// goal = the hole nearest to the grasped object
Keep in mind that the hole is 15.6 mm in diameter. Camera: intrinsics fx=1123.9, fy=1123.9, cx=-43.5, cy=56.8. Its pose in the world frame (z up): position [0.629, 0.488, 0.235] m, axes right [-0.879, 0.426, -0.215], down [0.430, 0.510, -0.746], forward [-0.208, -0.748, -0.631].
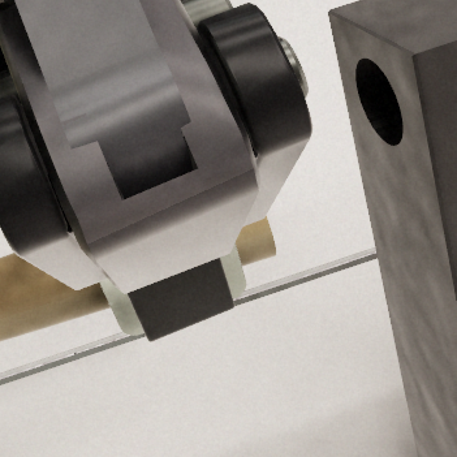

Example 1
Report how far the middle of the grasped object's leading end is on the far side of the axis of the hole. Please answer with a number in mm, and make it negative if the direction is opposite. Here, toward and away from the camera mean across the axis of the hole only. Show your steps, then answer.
Leading end at (258, 213), hole at (378, 101)
Gap along the axis ≈ 26.6 mm
Pushed straight in, it lands at (408, 162)
Its miss has a component of 5.3 px towards the camera
Scale that way ≈ 2.28 px/mm
Offset = 5.3 / 2.28 = 2.3 mm
Answer: -2.3
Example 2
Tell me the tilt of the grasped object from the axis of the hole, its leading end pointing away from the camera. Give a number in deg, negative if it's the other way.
-6
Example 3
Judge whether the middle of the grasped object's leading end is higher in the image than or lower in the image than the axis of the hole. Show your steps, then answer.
Leading end at (258, 213), hole at (378, 101)
Gap along the axis ≈ 26.6 mm
Pushed straight in, it lands at (408, 162)
Its miss has a component of 67.6 px down in the image
Scale that way ≈ 6.07 px/mm
Offset = 67.6 / 6.07 = 11.1 mm
Answer: lower
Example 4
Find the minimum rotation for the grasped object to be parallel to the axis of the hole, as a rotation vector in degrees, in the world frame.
[-1, -5, 4]
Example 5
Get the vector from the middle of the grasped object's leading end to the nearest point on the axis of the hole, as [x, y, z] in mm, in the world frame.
[-2.2, -9.7, 5.4]
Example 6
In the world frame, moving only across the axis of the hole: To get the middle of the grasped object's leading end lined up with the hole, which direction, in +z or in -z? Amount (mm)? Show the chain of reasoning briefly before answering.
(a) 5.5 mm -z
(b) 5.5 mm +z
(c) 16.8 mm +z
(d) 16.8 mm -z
Move down in the image ≈ -11.1 mm, along [0.17, 0.74, -0.65]
Move away from the camera ≈ 2.3 mm, along [-0.14, -0.63, -0.76]
z: -11.1 × -0.65 + 2.3 × -0.76 = 5.5 mm
Answer: b
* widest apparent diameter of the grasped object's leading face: 91 px
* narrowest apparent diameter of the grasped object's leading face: 12 px
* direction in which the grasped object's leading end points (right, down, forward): [0.94, -0.33, -0.07]
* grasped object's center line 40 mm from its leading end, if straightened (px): (28, 289)
